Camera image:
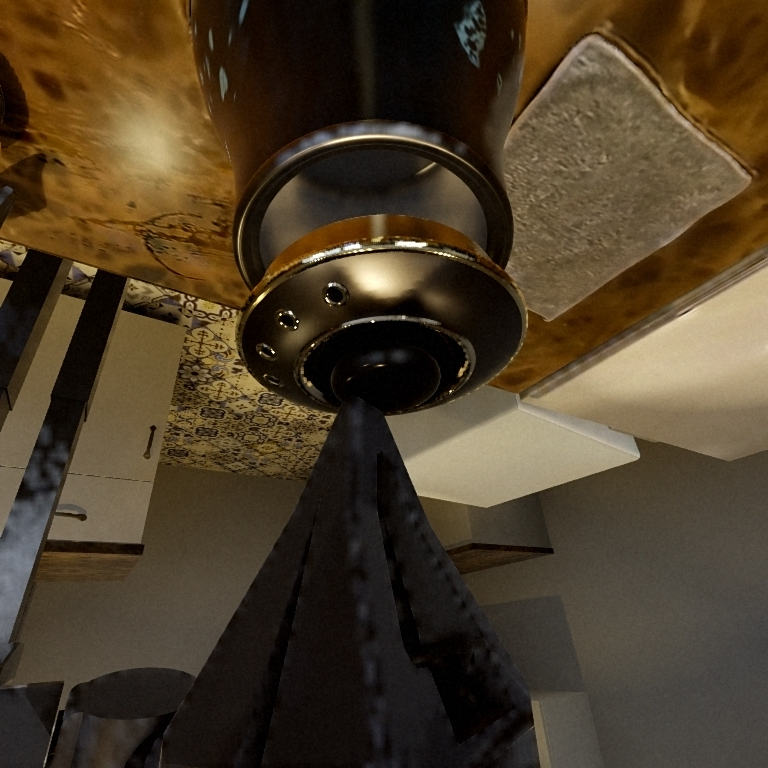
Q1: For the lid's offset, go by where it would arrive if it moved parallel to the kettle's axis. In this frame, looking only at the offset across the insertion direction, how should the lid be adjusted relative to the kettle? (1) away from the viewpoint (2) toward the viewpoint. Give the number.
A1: 1

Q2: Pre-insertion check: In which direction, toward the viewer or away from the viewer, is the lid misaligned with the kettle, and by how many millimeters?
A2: Toward the viewer, 5.2 mm

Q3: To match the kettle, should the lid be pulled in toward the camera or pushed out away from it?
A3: Pushed out
